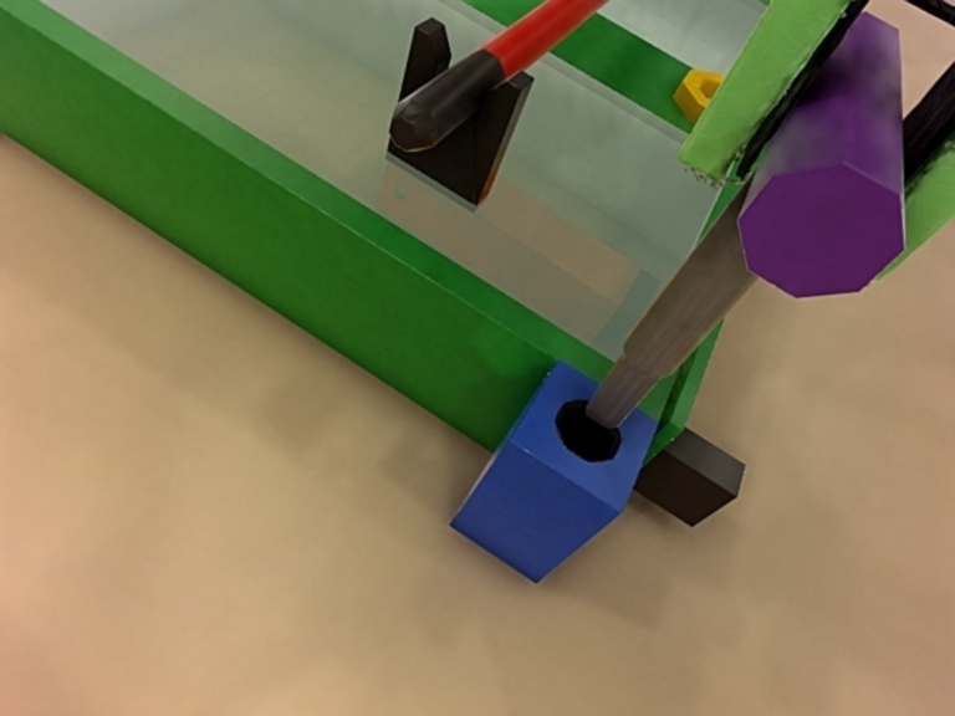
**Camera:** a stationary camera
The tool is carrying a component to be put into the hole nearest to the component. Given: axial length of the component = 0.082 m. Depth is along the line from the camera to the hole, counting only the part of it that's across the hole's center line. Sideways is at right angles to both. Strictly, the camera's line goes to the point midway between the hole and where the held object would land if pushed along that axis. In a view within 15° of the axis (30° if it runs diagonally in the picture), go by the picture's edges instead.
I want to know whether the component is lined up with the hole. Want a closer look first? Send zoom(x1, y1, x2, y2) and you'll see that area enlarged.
zoom(550, 320, 750, 520)
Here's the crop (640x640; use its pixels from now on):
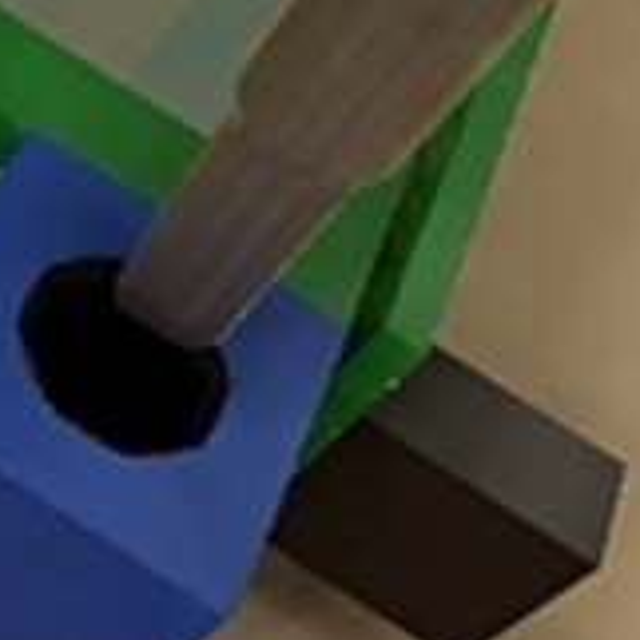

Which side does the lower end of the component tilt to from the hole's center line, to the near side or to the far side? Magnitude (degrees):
Near side, 3°

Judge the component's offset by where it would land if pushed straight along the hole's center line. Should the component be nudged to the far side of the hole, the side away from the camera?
No

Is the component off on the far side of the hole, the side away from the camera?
Yes

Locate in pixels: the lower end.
[163, 302]

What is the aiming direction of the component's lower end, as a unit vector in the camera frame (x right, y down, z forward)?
[-0.31, 0.61, 0.73]

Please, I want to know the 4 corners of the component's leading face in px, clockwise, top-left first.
[137, 244], [221, 297], [191, 362], [104, 307]

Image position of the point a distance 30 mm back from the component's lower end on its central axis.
[390, 27]

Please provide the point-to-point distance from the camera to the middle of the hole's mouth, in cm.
14.6 cm

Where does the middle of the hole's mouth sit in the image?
[124, 353]
